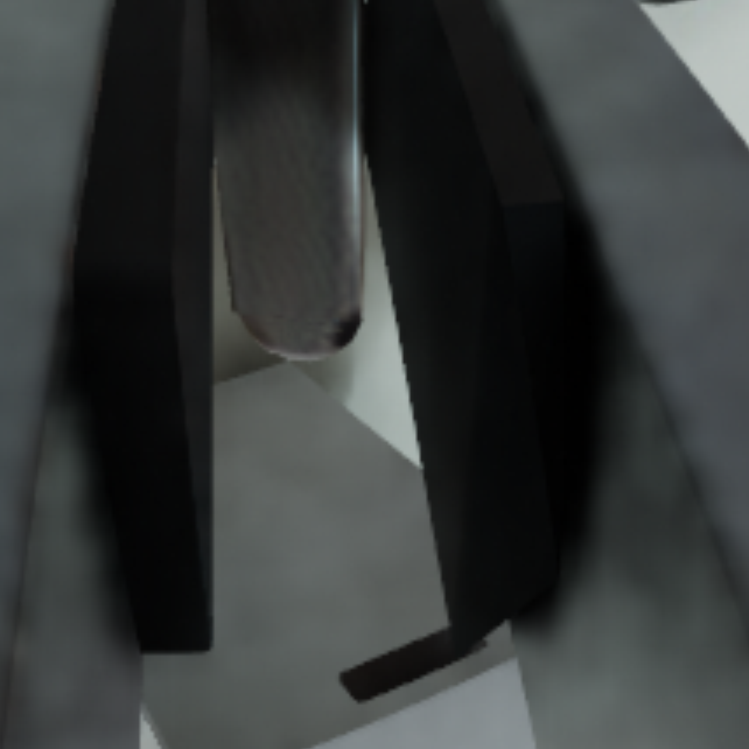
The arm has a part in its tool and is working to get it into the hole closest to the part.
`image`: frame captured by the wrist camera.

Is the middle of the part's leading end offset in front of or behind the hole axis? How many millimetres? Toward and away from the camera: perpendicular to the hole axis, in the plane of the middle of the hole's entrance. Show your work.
Leading end at (302, 360), hole at (412, 661)
Gap along the axis ≈ 28.7 mm
Pushed straight in, it lands at (350, 648)
Its miss has a component of 22.1 px away from the viewer
Scale that way ≈ 7.39 px/mm
Offset = 22.1 / 7.39 = 3.0 mm
Answer: Behind, 3.0 mm
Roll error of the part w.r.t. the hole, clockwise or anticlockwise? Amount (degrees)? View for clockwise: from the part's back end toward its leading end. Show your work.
Across its leading end, its midline runs from (257, 357) to (347, 362)
Matched to the hole, that would run from (260, 373) to (343, 347)
So it's rolled about 37° clockwise
Answer: Clockwise, 37°
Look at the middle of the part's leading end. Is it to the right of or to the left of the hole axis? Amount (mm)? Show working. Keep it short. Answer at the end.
Leading end at (302, 360), hole at (412, 661)
Gap along the axis ≈ 28.7 mm
Pushed straight in, it lands at (350, 648)
Its miss has a component of 60.2 px to the left
Scale that way ≈ 12.19 px/mm
Offset = 60.2 / 12.19 = 4.9 mm
Answer: Left, 4.9 mm
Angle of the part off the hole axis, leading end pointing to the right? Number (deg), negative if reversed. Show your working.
Leading end at (302, 360)
20 mm back along its center line: (285, 117)
If it were straight, that would be at (262, 105)
The difference has a component of 22.6 px to the right
At about 14.59 px/mm, that's 22.6 / 14.59 = 1.5 mm
Its back end leans asin(1.5 / 20) = 4° that way, so its leading end points to the left
Answer: -4
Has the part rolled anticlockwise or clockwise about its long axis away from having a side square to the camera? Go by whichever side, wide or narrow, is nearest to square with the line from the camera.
Clockwise
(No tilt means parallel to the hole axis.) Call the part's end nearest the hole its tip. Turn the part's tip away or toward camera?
toward
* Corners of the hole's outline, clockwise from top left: (332, 674), (462, 619), (491, 645), (358, 704)
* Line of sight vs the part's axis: 55°
